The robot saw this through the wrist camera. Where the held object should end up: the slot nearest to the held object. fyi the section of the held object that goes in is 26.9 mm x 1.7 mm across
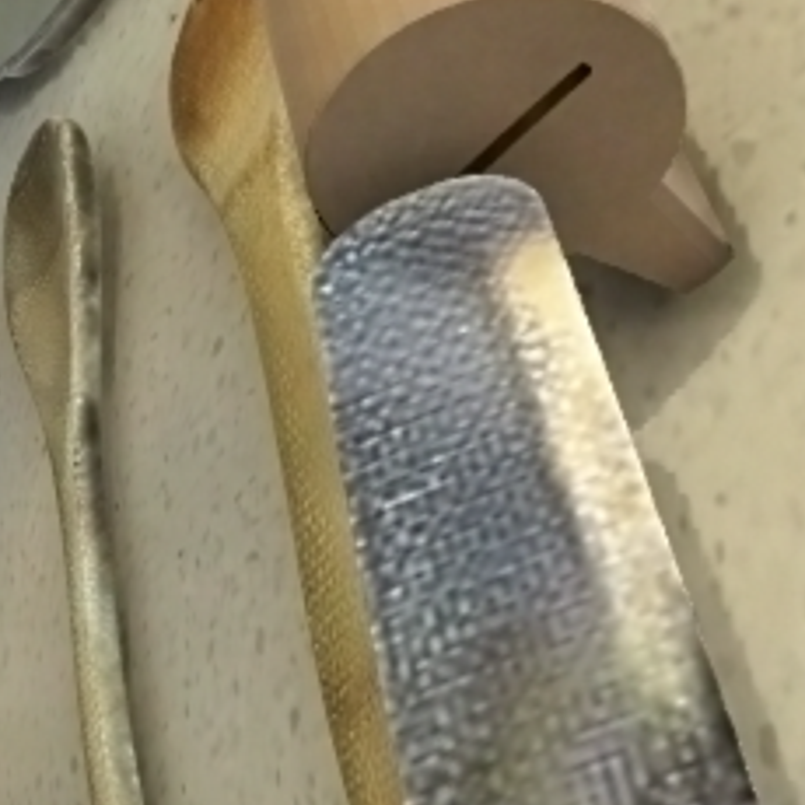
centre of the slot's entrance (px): (500, 145)
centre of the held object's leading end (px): (408, 197)
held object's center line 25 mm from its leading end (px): (450, 329)
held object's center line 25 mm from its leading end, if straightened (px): (457, 347)
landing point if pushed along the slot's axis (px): (402, 178)
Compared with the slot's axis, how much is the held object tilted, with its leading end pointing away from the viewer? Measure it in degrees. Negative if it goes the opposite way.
+6
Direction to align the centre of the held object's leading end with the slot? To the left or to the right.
right
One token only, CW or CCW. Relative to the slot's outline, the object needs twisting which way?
CCW
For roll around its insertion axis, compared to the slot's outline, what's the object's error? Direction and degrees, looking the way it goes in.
Clockwise 28°
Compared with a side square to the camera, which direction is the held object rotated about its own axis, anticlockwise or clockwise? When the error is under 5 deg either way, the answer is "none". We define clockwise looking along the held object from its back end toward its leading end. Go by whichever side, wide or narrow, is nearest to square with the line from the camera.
anticlockwise
